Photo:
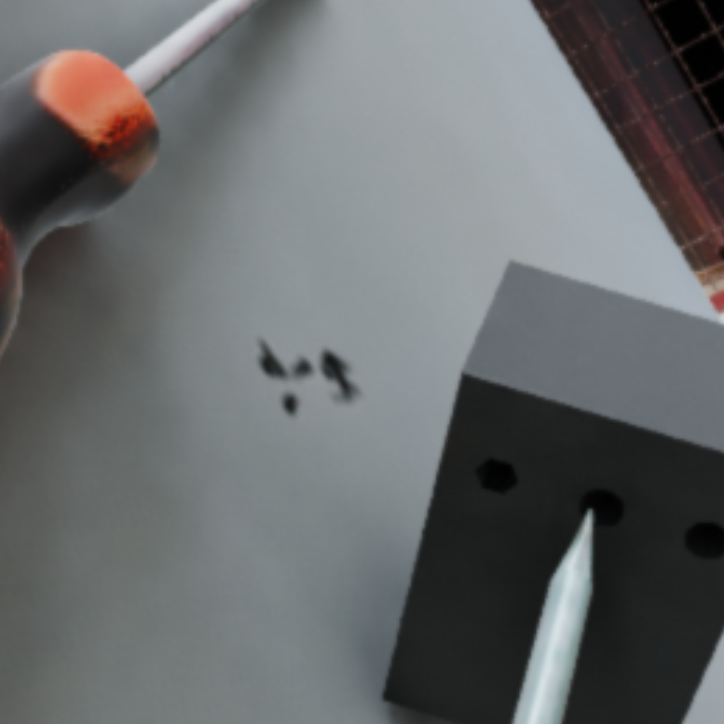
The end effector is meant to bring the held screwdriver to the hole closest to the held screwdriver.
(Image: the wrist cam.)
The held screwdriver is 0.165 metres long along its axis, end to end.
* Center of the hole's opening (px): x=601, y=508
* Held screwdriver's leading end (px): x=587, y=521
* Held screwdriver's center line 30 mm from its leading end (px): x=547, y=684
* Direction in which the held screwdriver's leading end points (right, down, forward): [0.21, -0.58, 0.79]
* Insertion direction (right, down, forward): [0.19, -0.51, 0.84]
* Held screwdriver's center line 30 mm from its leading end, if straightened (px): x=552, y=671
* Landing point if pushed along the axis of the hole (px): x=590, y=507
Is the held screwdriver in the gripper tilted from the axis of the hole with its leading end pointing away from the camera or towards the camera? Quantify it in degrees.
Towards, 5°
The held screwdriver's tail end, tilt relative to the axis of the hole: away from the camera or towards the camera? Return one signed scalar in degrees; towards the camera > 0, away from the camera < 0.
-5
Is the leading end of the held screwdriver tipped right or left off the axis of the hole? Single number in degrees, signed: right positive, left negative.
1
